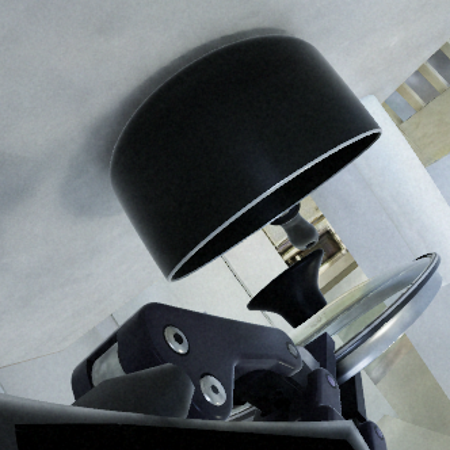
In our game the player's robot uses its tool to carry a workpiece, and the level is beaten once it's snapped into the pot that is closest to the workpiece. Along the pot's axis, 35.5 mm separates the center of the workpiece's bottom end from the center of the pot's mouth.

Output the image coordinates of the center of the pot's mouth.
(276, 208)

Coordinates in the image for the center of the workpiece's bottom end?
(279, 274)

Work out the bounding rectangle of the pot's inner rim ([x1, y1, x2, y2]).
[171, 132, 380, 281]

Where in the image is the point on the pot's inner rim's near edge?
(275, 189)

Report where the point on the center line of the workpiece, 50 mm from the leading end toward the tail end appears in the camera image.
(327, 337)

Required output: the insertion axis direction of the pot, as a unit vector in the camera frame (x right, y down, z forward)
[-0.58, -0.82, -0.06]

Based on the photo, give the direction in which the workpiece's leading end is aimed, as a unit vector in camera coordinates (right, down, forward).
[-0.60, -0.79, 0.12]

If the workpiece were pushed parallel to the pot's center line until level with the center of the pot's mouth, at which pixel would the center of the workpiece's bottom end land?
(247, 229)

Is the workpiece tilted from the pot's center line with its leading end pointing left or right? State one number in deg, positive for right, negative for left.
-1

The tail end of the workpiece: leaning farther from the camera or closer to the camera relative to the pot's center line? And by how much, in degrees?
closer, 10 degrees
